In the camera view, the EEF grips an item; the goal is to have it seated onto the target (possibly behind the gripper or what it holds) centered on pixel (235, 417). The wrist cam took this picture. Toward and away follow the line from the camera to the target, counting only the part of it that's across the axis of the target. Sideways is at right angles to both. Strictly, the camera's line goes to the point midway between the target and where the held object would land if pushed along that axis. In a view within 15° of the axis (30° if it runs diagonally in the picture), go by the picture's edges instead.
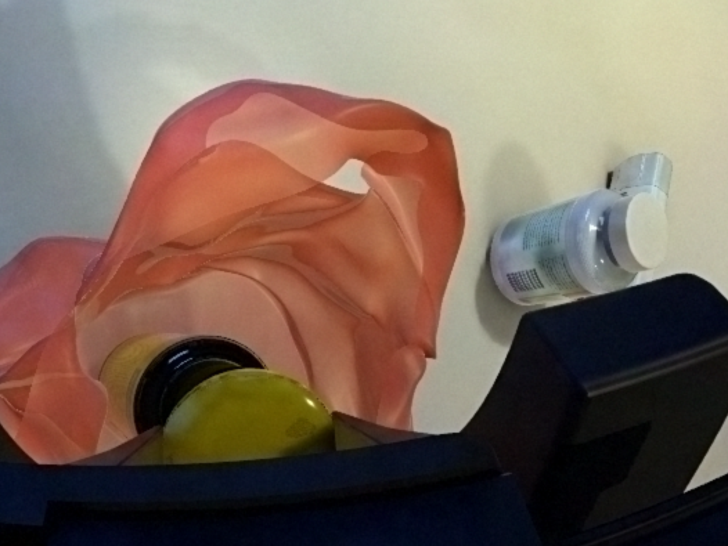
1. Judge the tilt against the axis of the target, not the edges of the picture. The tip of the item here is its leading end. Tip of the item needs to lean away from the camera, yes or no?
No
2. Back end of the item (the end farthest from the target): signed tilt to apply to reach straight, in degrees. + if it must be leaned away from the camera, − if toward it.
18°
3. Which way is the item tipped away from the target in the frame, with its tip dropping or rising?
rising
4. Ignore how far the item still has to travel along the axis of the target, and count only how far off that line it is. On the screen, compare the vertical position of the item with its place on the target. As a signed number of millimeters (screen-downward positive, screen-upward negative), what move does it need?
-6.3 mm
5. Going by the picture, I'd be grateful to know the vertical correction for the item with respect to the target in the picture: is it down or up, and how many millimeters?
Up, 6.3 mm
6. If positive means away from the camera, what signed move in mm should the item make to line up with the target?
+8.7 mm
